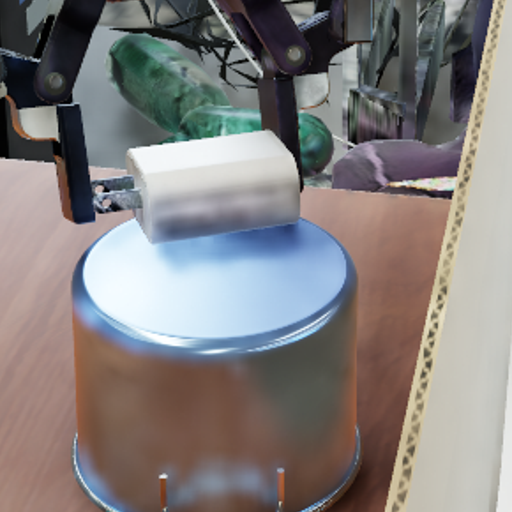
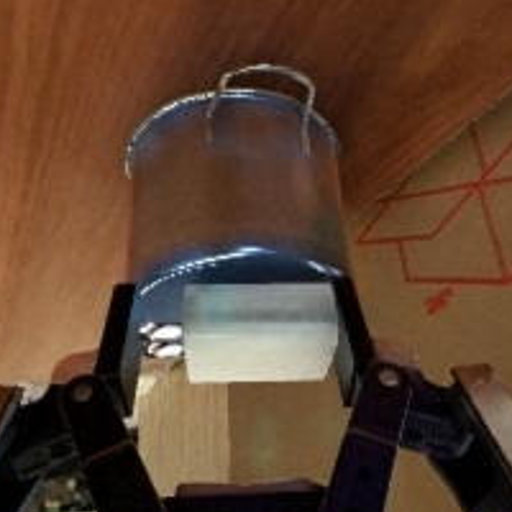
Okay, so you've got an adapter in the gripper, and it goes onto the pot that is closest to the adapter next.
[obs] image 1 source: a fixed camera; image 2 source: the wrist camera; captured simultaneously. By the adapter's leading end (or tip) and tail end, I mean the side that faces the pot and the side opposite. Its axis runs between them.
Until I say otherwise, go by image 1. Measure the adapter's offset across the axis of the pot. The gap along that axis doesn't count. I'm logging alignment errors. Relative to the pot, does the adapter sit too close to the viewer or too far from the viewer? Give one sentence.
It sits too far from the viewer.

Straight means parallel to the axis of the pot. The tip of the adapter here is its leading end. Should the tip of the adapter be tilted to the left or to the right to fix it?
The tip should be tilted to the left.

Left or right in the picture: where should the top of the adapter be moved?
Right

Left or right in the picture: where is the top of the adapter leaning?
Left

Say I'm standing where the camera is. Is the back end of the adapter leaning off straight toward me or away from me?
Away

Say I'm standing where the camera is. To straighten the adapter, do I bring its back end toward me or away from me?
Toward
